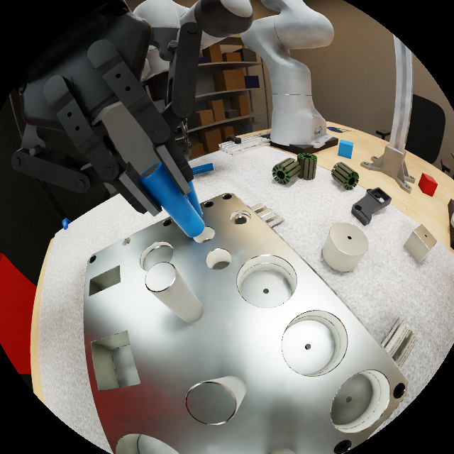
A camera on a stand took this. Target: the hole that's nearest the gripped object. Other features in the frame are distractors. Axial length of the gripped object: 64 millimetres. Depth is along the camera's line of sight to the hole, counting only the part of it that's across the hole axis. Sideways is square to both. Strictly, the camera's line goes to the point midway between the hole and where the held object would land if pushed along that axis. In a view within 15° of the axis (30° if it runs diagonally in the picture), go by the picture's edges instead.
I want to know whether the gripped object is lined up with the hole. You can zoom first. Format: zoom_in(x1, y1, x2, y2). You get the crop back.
zoom_in(110, 140, 240, 270)
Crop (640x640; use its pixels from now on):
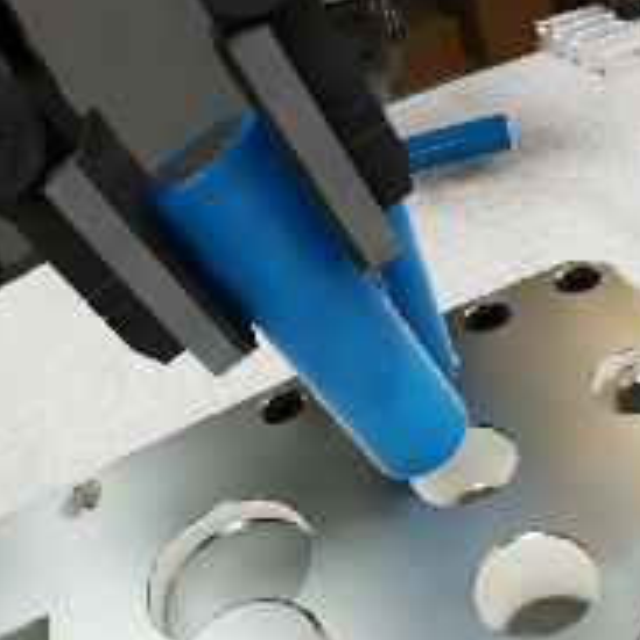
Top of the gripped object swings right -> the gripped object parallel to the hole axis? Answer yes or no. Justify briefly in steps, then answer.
Bottom at (422, 437)
50 mm back along its center line: (254, 224)
If it were straight, that would be at (332, 182)
The difference has a component of 86.7 px left
At about 7.18 px/mm, that's 86.7 / 7.18 = 12.1 mm
Its top leans asin(12.1 / 50) = 14° that way, so its bottom points right
Answer: Yes
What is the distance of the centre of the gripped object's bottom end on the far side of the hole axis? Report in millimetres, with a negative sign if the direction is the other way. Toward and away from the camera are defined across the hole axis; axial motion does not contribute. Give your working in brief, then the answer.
Bottom at (422, 437), hole at (462, 463)
Gap along the axis ≈ 3.3 mm
Pushed straight in, it lands at (428, 451)
Its miss has a component of 23.5 px away from the camera
Scale that way ≈ 3.91 px/mm
Offset = 23.5 / 3.91 = 6.0 mm
Answer: 6.0
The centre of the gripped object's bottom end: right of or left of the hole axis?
Left
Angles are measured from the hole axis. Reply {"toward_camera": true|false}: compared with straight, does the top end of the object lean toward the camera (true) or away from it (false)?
{"toward_camera": true}
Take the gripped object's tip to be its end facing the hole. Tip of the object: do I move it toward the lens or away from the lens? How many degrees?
Toward the lens, 2°
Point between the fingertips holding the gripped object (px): (271, 250)
